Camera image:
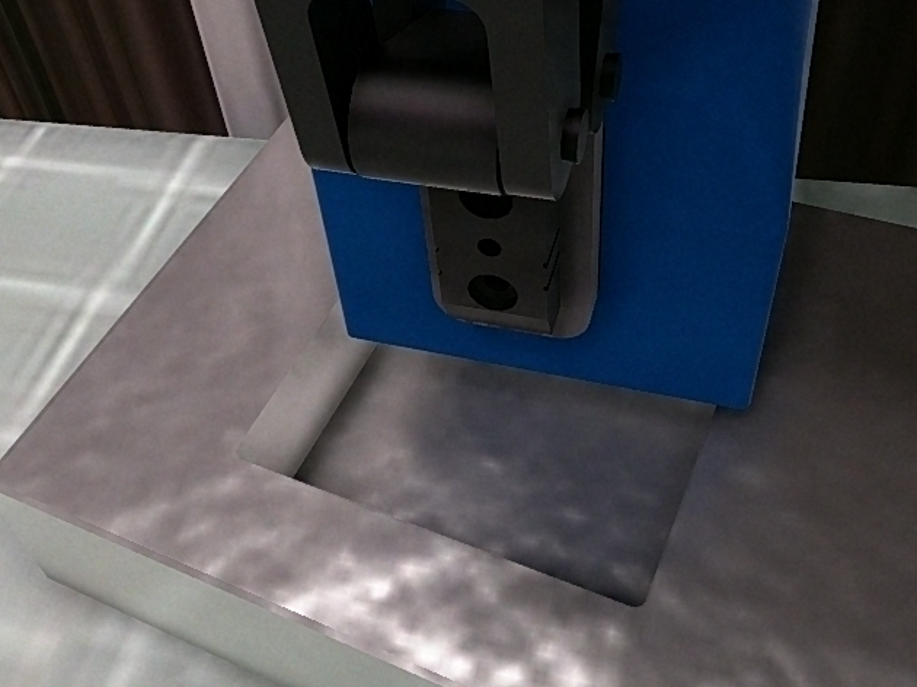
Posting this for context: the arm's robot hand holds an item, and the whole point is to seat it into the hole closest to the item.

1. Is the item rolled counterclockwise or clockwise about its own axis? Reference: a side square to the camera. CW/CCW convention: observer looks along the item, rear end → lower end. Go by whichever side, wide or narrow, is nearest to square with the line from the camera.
clockwise

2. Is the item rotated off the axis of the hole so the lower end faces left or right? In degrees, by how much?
0°

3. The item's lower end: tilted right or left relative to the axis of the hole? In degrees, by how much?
0°

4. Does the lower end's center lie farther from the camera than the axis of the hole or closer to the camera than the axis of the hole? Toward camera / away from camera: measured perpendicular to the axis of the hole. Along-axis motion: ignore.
farther

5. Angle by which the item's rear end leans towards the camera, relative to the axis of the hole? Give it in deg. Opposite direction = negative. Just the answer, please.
0

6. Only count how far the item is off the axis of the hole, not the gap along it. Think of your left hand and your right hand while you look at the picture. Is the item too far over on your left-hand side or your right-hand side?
It's too far over on the right-hand side.

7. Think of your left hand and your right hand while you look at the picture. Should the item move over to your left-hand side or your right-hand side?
It should move over to the left-hand side.

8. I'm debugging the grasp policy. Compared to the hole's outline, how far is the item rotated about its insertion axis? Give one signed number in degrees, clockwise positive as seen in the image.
-8°

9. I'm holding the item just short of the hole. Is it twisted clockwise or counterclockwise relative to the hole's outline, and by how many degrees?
Counterclockwise, 8 degrees.
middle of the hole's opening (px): (506, 362)
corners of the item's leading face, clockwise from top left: (454, 101), (788, 138), (749, 411), (344, 336)
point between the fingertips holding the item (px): (570, 148)
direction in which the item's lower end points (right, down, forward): [0.12, 0.67, 0.73]
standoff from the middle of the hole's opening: 5.5 mm
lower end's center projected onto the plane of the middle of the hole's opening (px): (577, 254)
